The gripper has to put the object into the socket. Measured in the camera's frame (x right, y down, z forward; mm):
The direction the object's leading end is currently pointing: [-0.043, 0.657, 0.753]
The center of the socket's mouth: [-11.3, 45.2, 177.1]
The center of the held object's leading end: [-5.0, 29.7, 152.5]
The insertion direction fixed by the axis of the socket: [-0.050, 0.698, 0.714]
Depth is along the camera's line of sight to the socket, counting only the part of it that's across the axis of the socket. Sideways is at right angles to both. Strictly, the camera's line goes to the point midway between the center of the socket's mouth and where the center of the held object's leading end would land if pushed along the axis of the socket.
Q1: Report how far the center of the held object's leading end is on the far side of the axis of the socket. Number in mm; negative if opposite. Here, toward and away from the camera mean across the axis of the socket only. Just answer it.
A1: -6.2
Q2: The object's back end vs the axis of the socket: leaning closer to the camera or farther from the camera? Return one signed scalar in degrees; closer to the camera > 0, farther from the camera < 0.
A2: 3
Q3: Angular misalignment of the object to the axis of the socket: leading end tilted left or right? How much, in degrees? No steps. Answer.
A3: 0°
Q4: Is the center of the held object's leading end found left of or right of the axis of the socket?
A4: Right
